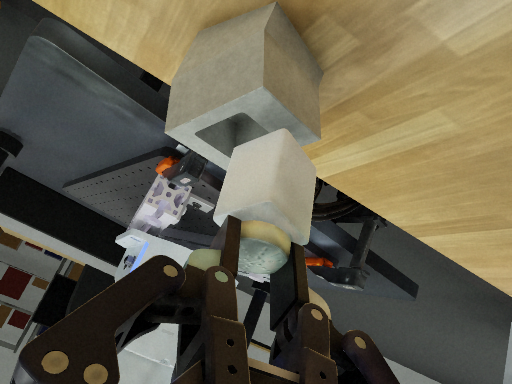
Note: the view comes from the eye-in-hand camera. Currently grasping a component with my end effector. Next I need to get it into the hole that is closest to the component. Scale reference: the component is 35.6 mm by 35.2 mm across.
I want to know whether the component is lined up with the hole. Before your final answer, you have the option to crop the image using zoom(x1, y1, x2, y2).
zoom(140, 20, 400, 280)
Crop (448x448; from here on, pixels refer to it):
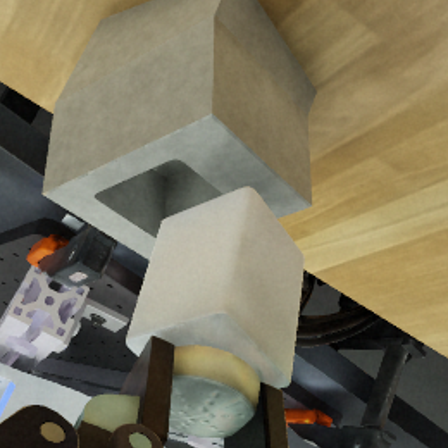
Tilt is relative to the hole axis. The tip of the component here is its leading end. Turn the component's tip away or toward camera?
toward
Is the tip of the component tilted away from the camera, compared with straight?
Yes
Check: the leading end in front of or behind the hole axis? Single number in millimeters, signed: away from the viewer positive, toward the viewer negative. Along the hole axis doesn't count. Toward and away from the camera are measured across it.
-8.8
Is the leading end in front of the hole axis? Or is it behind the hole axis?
In front
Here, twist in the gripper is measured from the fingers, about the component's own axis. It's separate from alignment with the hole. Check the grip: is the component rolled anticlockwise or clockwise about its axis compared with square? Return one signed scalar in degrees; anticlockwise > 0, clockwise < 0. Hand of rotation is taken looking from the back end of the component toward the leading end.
-29.9
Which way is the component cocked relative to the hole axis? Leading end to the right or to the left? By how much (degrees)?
9.0° right
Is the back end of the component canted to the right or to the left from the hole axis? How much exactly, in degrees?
9.0° left
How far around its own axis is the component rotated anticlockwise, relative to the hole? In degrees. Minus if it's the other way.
-0.8
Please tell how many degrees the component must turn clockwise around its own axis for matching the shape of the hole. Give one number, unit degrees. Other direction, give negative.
-0.8
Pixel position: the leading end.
[234, 237]
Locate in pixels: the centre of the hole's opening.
[168, 203]
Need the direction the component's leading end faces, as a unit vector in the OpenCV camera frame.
[0.18, -0.75, 0.63]
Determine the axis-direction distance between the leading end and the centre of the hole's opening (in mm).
17.9
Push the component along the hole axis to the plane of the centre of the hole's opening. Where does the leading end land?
[234, 191]
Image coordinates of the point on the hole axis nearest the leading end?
[166, 249]
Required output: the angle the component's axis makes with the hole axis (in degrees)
16.5
